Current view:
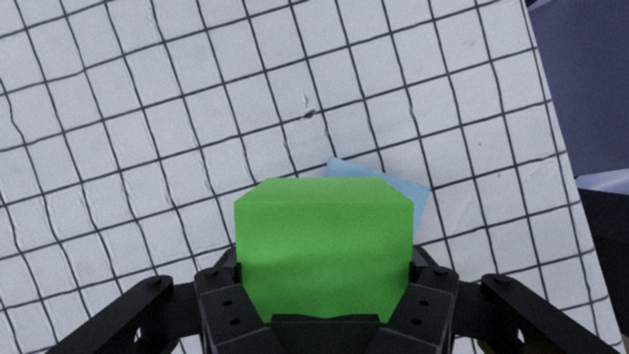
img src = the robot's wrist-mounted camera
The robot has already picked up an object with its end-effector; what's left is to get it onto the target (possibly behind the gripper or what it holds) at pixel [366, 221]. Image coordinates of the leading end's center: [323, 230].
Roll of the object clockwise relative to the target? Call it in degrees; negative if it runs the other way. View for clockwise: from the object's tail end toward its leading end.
-18

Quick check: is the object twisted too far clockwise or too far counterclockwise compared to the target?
counterclockwise

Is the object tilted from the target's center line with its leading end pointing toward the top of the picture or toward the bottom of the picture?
Up

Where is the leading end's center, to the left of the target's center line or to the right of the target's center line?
Left

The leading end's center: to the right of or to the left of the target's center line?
Left

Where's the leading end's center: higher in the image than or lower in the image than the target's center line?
Lower

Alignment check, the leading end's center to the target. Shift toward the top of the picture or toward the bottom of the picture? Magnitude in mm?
Up, 3.7 mm

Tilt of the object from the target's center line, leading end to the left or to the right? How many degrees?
Right, 1°

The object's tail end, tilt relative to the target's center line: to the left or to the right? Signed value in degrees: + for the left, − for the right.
1
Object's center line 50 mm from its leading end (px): [323, 263]
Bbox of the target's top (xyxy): [301, 156, 432, 284]
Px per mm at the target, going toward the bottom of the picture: 1.5
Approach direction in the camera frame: [0.01, -0.08, 1.00]
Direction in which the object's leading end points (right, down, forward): [0.03, -0.13, 0.99]
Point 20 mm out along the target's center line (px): [371, 229]
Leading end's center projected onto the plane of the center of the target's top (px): [323, 226]
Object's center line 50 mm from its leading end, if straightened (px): [325, 258]
